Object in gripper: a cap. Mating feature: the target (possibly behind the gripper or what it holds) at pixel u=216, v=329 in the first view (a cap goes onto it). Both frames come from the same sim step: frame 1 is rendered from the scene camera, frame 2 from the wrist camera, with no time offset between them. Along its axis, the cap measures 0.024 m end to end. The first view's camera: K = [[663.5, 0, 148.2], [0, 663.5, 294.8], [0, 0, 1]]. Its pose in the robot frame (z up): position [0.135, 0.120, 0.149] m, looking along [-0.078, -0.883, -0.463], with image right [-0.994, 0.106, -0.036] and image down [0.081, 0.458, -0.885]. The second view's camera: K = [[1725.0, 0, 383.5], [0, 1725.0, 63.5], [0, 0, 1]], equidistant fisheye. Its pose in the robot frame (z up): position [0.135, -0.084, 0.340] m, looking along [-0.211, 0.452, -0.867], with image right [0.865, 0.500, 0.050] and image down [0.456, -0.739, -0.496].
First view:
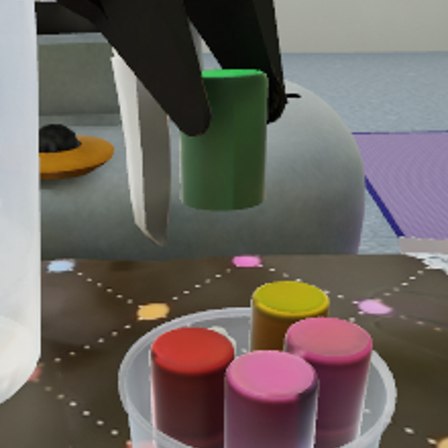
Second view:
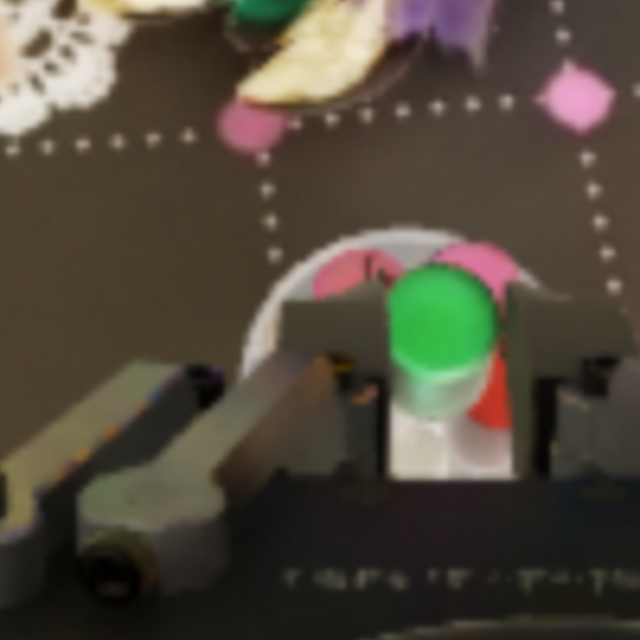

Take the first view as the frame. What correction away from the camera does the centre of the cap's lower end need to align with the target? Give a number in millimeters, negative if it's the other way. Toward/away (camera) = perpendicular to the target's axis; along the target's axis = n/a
1.5

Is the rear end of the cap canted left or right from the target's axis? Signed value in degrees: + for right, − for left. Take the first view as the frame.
-1

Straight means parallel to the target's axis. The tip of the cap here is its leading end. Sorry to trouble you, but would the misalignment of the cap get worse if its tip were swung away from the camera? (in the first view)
No

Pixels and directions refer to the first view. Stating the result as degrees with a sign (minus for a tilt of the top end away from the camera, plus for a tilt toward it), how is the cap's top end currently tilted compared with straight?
-4°
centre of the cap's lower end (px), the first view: (222, 198)
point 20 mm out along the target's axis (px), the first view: (217, 245)
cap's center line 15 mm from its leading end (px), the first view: (222, 120)
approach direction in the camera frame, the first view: [0.04, 0.89, 0.46]
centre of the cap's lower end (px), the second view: (432, 366)
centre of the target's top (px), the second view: (416, 441)
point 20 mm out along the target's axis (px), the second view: (425, 401)
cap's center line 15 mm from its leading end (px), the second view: (437, 336)
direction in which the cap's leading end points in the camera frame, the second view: [-0.02, 0.44, 0.90]
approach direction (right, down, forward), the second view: [-0.05, 0.50, 0.87]
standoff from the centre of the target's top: 30.6 mm
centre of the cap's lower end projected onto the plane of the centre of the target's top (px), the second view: (418, 430)
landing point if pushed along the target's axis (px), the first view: (220, 333)
